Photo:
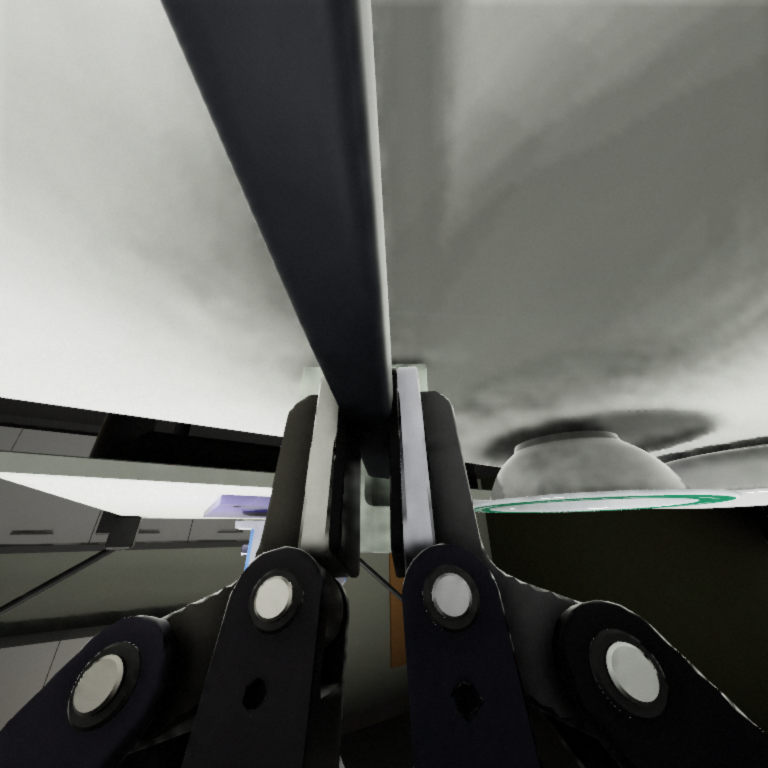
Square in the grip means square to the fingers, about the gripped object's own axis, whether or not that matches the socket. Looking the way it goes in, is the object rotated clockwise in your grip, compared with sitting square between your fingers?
Yes

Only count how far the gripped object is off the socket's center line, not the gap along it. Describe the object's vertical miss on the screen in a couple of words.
Too far up

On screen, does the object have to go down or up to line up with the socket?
Down

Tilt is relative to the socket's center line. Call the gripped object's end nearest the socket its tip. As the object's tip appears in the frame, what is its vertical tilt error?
Tip tilted down

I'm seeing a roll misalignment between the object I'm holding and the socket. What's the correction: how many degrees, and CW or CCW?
5° CCW

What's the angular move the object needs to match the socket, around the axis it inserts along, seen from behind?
5 degrees counterclockwise
